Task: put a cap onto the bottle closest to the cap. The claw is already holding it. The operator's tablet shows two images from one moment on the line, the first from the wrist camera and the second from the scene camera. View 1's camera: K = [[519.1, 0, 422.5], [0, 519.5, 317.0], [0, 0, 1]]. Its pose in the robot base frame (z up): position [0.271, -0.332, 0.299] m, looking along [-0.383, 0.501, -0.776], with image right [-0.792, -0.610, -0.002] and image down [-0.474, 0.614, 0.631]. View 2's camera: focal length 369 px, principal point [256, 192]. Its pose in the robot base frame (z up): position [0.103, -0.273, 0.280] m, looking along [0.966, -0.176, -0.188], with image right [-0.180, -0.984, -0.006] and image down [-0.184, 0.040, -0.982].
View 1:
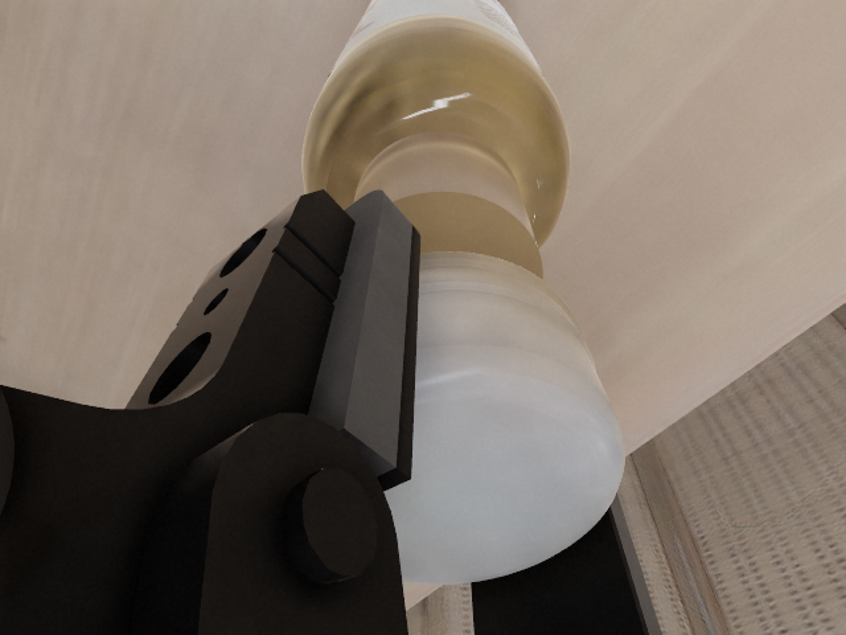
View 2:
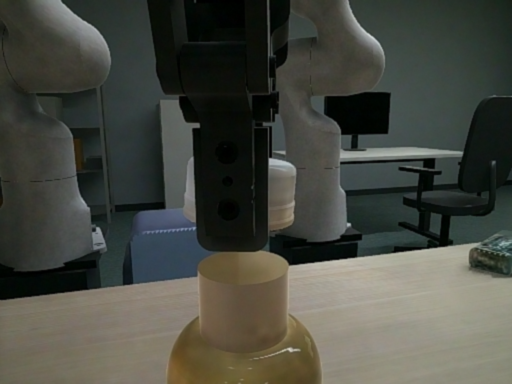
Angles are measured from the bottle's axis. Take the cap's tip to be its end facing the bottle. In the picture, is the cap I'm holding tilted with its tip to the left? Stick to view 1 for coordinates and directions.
Yes
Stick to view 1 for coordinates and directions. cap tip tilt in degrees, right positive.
-4
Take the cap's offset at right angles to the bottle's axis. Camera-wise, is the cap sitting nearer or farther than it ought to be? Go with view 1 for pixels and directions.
farther
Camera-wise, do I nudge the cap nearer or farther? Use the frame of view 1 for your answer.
nearer
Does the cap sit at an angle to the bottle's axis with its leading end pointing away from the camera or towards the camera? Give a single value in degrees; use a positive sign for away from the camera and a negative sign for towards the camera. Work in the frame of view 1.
+4
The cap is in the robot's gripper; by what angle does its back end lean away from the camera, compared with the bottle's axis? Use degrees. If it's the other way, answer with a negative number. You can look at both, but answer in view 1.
-4
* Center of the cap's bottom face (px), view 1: [440, 376]
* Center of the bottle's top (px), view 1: [440, 286]
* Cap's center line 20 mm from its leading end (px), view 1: [455, 494]
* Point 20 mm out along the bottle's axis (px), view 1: [443, 367]
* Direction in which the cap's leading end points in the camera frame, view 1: [-0.06, -0.58, 0.82]
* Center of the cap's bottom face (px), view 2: [238, 215]
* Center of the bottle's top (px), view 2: [243, 265]
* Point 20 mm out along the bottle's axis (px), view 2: [242, 214]
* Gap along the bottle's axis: 20.0 mm
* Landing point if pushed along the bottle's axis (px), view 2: [239, 266]
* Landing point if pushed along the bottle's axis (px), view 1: [437, 294]
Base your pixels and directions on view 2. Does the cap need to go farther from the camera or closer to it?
Farther from the camera, by 1.0 mm.
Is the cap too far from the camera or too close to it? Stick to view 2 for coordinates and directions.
Too close to the camera, by 1.0 mm.
